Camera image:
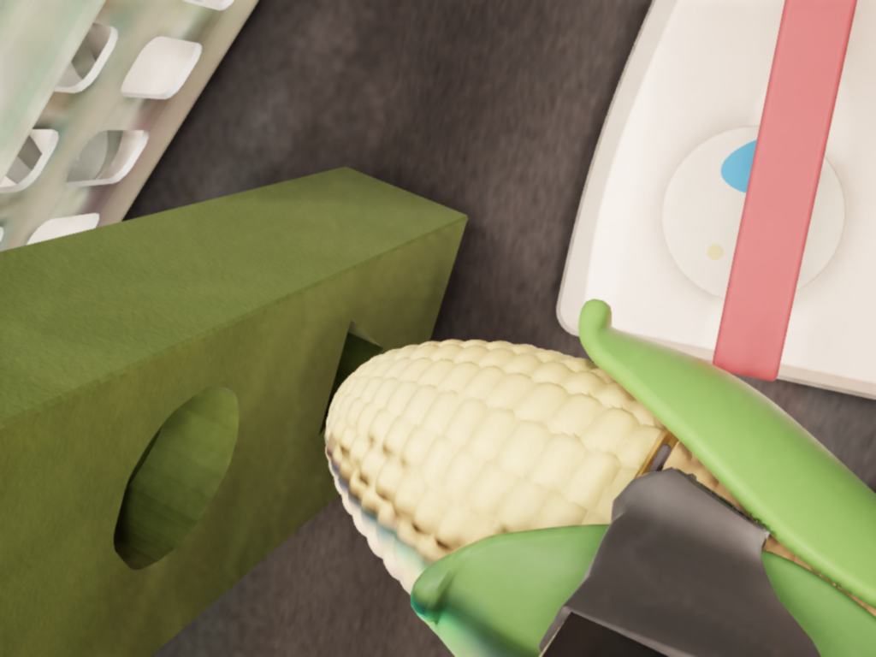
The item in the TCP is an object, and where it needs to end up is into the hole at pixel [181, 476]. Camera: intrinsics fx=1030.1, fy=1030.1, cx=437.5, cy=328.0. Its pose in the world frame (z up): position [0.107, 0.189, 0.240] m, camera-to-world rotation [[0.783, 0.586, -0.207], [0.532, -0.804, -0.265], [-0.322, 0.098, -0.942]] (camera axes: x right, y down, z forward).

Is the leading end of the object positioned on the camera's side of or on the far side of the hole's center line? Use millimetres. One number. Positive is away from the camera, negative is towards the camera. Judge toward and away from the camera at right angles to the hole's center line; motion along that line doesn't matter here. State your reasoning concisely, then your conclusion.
Leading end at (339,396), hole at (181,476)
Gap along the axis ≈ 22.0 mm
Pushed straight in, it lands at (202,332)
Its miss has a component of 49.1 px towards the camera
Scale that way ≈ 3.03 px/mm
Offset = 49.1 / 3.03 = 16.2 mm
Answer: -16.2
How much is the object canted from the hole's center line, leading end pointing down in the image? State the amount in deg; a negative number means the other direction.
-3
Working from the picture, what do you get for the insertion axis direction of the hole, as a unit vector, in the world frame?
[-0.97, -0.23, 0.00]
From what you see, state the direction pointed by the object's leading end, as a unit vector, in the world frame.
[-0.98, -0.20, -0.07]
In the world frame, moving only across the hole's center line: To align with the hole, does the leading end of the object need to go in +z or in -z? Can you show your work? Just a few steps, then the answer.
Move down in the image ≈ 19.7 mm, along [0.21, -0.90, 0.39]
Move away from the camera ≈ 16.2 mm, along [0.09, -0.38, -0.92]
z: 19.7 × 0.39 + 16.2 × -0.92 = -7.2 mm
Answer: -z
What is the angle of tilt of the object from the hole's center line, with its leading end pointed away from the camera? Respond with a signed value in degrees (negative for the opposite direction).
3
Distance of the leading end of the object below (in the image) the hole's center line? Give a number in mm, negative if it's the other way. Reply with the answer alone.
-19.7
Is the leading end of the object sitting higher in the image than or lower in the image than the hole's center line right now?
Higher
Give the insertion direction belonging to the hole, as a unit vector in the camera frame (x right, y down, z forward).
[-0.88, -0.39, 0.26]
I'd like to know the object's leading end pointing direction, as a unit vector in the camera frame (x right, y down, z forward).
[-0.85, -0.42, 0.32]
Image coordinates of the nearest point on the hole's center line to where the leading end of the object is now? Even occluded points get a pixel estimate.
(306,541)
